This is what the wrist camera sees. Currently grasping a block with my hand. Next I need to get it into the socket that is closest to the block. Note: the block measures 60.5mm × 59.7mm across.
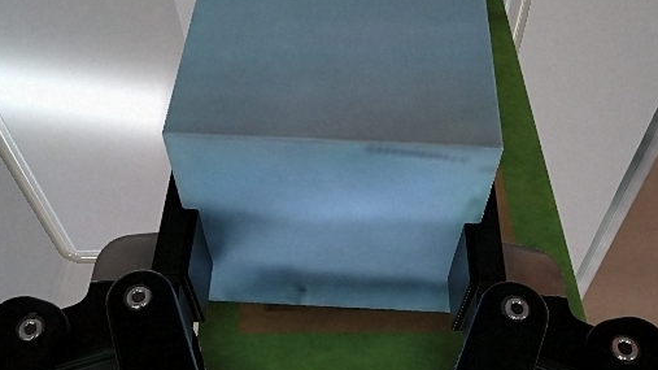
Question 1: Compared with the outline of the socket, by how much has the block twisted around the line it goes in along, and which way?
Clockwise, 4°.
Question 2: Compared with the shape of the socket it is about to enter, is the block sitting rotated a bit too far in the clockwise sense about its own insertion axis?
Yes
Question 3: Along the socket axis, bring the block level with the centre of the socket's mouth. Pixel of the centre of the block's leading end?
[335, 219]
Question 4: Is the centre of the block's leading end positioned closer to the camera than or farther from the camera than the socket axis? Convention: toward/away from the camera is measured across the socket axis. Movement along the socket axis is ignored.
Closer
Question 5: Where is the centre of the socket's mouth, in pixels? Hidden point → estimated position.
[378, 211]
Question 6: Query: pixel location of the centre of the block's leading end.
[335, 207]
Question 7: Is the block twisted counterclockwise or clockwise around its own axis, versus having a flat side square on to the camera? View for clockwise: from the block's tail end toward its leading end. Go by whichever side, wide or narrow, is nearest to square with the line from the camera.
Clockwise
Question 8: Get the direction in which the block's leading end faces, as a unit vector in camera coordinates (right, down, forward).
[0.00, 0.58, 0.81]
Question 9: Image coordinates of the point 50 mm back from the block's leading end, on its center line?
[338, 66]
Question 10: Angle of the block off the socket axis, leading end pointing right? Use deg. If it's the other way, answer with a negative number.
0
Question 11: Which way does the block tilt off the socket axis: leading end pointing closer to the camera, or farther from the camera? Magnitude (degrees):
Farther, 1°
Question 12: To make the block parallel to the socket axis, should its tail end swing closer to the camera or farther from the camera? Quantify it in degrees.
Farther, 1°
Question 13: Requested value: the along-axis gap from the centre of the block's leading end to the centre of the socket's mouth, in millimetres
5.8 mm
